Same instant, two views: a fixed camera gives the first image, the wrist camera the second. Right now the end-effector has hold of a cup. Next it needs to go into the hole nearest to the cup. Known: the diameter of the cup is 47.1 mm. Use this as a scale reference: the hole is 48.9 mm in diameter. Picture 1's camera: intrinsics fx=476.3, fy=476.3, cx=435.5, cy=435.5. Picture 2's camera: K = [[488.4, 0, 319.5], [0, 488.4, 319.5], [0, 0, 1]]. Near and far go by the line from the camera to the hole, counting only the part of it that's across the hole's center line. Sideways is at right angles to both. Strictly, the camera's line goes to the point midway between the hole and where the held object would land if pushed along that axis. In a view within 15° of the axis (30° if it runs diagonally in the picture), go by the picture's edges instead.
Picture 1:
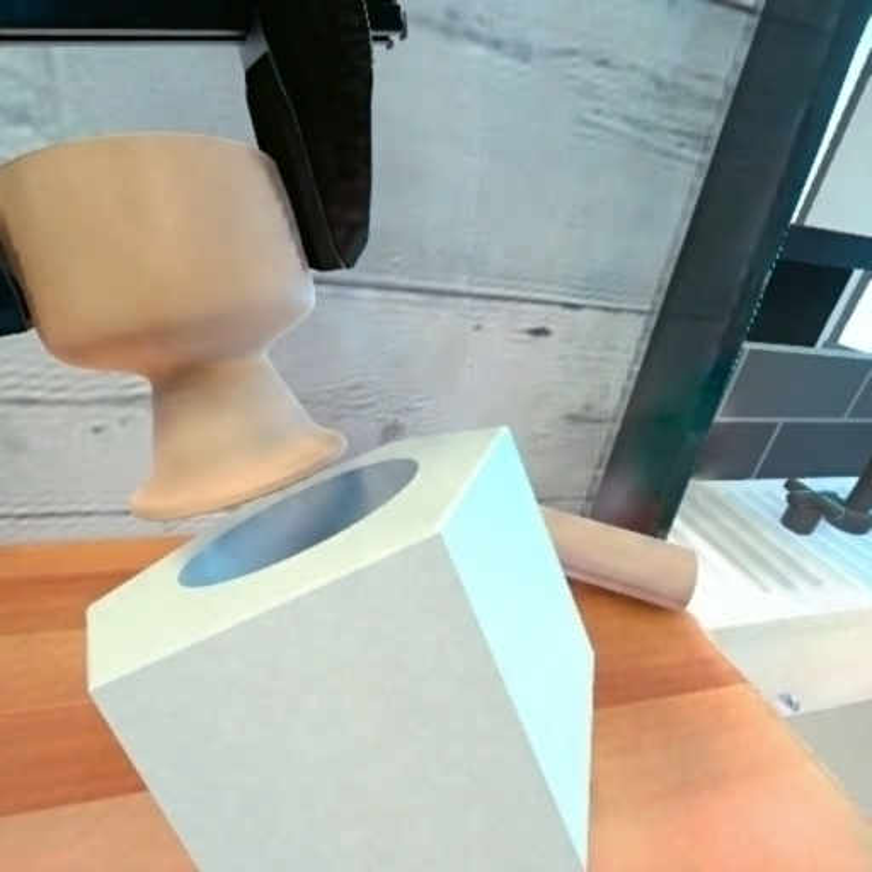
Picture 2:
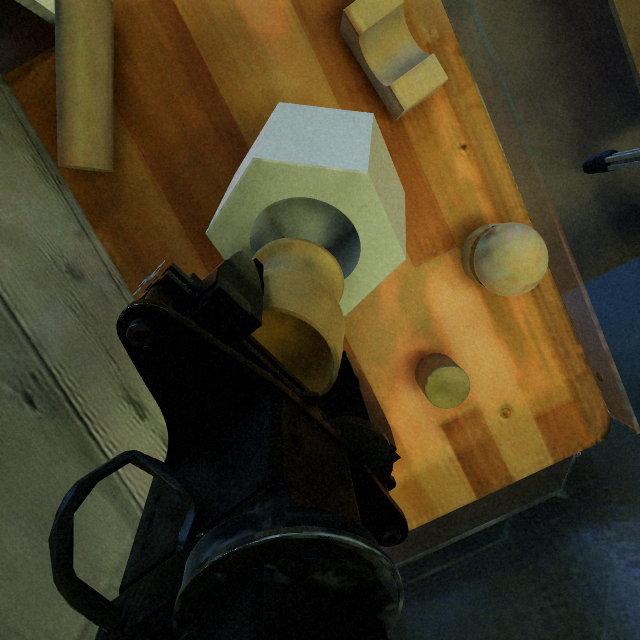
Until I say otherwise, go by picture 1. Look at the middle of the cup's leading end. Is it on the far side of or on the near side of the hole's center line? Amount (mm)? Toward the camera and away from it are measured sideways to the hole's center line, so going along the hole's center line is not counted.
Far side, 9.4 mm
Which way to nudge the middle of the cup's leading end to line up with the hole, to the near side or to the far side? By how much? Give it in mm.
Near side, 9.4 mm
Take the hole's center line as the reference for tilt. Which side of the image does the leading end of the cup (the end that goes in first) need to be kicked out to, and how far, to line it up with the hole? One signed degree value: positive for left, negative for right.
-7°
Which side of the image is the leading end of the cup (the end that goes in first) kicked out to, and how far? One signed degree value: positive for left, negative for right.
7°
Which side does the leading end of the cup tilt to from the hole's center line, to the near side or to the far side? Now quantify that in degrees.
Far side, 7 degrees
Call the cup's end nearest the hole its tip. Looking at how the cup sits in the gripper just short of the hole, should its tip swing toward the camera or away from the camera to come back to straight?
Its tip should swing 7° toward the camera.
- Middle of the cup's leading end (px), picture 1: (247, 474)
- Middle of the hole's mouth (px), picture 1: (305, 512)
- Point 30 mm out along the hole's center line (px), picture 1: (237, 370)
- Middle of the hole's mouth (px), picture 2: (304, 247)
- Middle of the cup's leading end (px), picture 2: (295, 281)
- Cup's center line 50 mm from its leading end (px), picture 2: (275, 352)
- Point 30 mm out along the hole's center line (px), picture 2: (294, 291)
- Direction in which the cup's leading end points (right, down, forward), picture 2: [0.10, -0.56, 0.82]
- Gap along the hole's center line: 10.6 mm
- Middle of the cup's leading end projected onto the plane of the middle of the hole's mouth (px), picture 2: (299, 266)
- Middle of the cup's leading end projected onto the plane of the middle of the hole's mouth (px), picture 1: (269, 519)
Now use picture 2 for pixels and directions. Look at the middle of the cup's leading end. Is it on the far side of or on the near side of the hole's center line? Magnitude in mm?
Far side, 11.5 mm
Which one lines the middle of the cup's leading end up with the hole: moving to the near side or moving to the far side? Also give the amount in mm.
Near side, 11.5 mm
